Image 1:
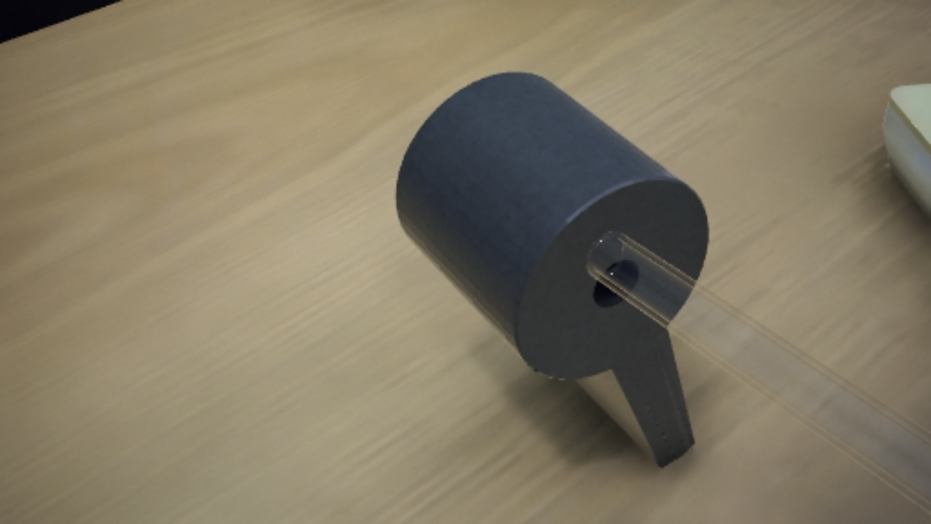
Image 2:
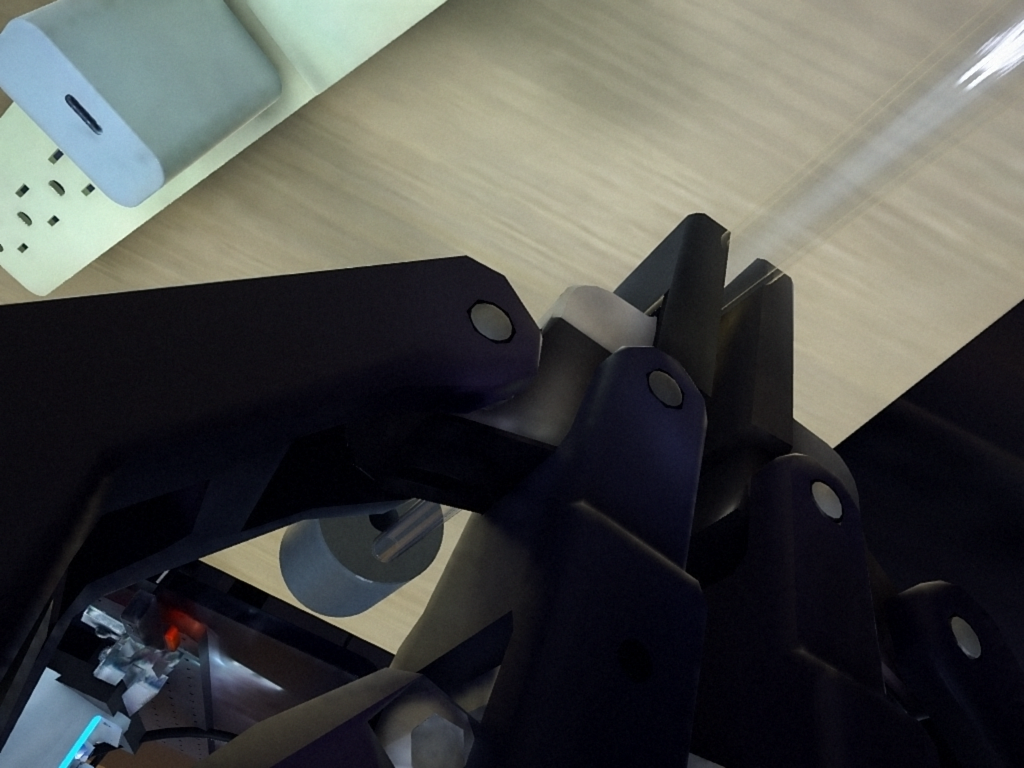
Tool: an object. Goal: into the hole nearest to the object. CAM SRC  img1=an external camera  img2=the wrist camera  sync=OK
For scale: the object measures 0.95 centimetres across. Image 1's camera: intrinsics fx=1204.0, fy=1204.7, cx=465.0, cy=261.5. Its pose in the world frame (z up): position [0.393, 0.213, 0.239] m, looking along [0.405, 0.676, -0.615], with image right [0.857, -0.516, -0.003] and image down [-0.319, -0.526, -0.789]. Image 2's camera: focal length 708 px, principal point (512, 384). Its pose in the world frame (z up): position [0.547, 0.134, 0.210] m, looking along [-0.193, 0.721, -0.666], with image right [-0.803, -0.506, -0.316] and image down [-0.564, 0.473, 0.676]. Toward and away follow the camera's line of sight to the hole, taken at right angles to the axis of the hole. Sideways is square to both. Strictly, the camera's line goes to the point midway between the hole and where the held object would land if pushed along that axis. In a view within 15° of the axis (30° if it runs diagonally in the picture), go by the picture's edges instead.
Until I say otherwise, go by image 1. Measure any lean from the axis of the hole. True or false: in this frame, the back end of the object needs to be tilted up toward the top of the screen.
False
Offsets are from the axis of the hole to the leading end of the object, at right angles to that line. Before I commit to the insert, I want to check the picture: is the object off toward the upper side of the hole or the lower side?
It's off toward the upper side in the picture.
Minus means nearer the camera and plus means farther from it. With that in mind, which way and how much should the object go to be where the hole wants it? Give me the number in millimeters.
+11.5 mm
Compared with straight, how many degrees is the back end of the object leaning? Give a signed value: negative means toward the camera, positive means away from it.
-3°
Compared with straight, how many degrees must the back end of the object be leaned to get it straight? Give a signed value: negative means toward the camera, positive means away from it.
+3°
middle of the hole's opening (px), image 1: (616, 283)
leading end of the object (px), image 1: (606, 254)
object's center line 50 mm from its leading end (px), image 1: (812, 393)
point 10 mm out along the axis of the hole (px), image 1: (648, 312)
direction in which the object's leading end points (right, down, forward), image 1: [-0.55, -0.43, 0.72]
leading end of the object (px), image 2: (385, 548)
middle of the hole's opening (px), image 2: (383, 516)
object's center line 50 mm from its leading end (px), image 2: (439, 504)
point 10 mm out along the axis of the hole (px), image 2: (395, 506)
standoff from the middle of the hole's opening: 0.24 cm
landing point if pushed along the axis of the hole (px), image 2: (382, 550)
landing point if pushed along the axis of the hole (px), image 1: (598, 247)
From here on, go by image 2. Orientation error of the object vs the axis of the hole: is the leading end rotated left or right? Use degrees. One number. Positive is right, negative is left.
4
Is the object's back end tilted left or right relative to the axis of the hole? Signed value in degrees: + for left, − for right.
4
